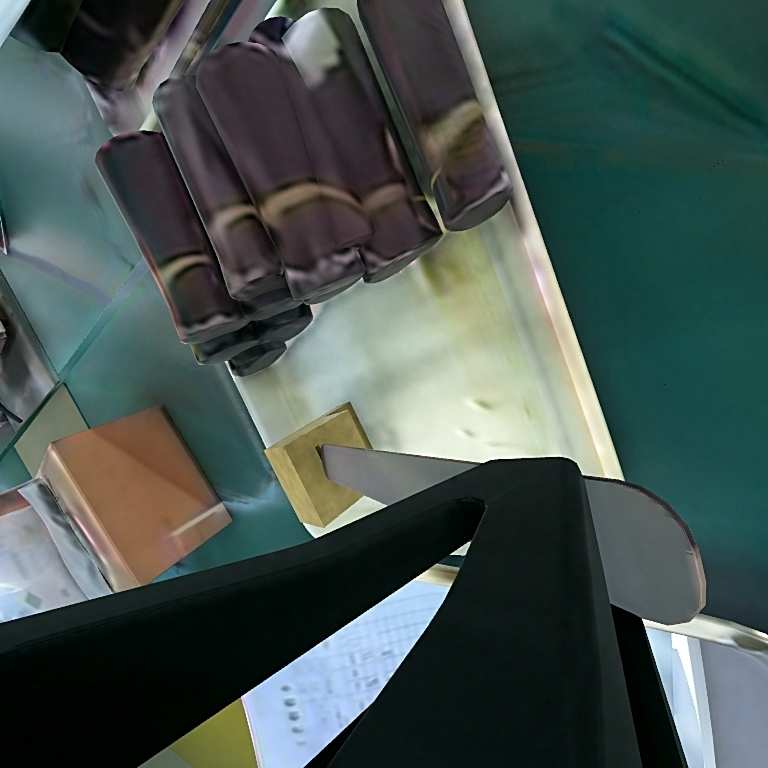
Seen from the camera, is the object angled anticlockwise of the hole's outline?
No
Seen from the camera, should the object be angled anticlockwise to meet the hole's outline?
Yes
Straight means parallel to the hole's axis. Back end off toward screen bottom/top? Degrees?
Toward screen bottom, 6°
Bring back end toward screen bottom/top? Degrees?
Toward screen top, 6°
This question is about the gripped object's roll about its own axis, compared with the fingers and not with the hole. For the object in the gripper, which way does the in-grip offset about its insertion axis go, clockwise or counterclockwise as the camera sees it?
clockwise
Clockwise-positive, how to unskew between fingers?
-18°
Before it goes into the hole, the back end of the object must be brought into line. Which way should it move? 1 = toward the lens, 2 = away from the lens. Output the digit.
2
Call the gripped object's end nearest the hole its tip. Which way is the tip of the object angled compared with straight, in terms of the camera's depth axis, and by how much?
Away from the camera, 10°
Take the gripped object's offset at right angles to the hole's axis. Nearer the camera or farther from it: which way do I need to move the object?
Farther from it.
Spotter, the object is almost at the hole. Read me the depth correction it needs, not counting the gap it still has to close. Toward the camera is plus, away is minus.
-5 mm
